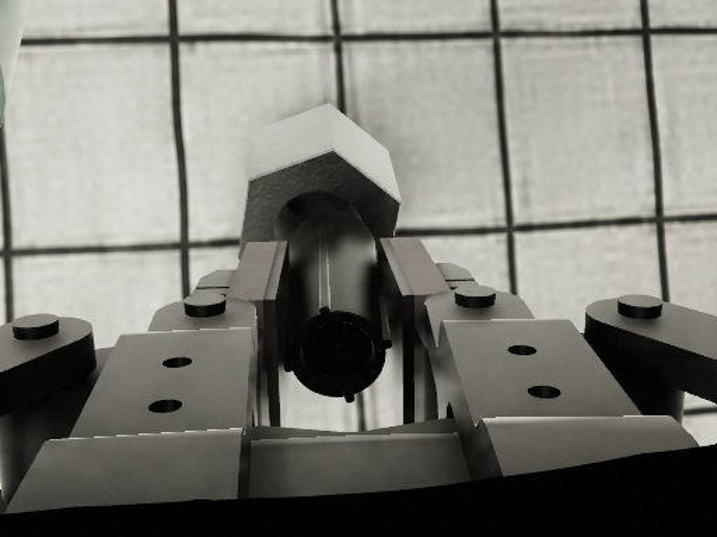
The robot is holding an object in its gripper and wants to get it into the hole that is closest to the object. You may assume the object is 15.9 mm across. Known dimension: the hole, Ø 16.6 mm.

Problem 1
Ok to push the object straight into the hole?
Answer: No. Tilt the object's tail end 5° farther from the camera, pivoting on its leading end. Shift the object 2 mm left and 2 mm closer to the camera. Then slide it straight in.
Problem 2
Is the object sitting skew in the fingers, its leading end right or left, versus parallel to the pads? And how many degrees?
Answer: 1° right
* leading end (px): [332, 250]
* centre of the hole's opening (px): [318, 231]
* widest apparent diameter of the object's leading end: 86 px
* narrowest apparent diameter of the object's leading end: 80 px
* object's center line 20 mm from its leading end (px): [334, 294]
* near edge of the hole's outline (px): [316, 190]
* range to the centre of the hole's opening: 16.0 cm
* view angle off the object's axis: 21°
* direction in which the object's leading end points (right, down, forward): [-0.05, -0.37, 0.93]
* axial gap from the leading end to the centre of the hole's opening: 4 mm
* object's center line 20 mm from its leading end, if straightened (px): [335, 303]
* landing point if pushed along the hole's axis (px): [331, 242]
